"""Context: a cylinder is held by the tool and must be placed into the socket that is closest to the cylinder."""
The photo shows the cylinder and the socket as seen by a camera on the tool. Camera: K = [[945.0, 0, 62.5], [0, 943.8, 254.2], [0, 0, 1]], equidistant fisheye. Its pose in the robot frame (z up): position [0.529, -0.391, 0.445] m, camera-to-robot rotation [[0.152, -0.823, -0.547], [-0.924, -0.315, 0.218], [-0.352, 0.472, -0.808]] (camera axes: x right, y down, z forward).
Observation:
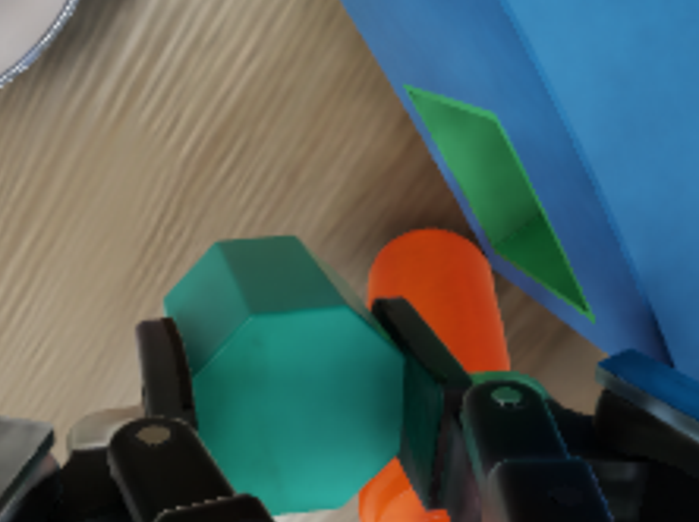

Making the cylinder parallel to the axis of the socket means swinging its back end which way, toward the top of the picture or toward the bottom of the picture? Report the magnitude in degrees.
13 degrees up
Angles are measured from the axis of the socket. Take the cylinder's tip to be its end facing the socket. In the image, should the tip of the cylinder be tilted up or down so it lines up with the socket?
down
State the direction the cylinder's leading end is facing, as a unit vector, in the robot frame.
[0.83, -0.42, -0.38]
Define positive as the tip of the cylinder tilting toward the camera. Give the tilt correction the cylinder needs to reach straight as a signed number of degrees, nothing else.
-7
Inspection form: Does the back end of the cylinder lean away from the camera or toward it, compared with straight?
The back end leans 7° away from the camera.
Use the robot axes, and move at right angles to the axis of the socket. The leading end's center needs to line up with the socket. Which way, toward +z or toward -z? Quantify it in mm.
2 mm -z
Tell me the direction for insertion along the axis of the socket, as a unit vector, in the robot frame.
[0.67, -0.62, -0.41]
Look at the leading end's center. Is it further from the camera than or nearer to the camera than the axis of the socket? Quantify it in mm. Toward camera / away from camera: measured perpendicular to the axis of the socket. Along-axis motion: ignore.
Can't tell exactly from this view: probably between 5 mm nearer and 6 mm further. I'd look again from closer, or from another side.
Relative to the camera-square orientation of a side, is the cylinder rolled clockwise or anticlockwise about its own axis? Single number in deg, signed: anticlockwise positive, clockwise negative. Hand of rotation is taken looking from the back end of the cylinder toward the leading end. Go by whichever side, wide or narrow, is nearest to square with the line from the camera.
-25
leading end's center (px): (348, 292)
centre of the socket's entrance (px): (495, 194)
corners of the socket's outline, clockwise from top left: (408, 91), (495, 120), (589, 314), (494, 248)
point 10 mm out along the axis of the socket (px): (452, 224)
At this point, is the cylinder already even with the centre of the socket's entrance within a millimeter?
no
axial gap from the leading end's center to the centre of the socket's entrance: 33 mm
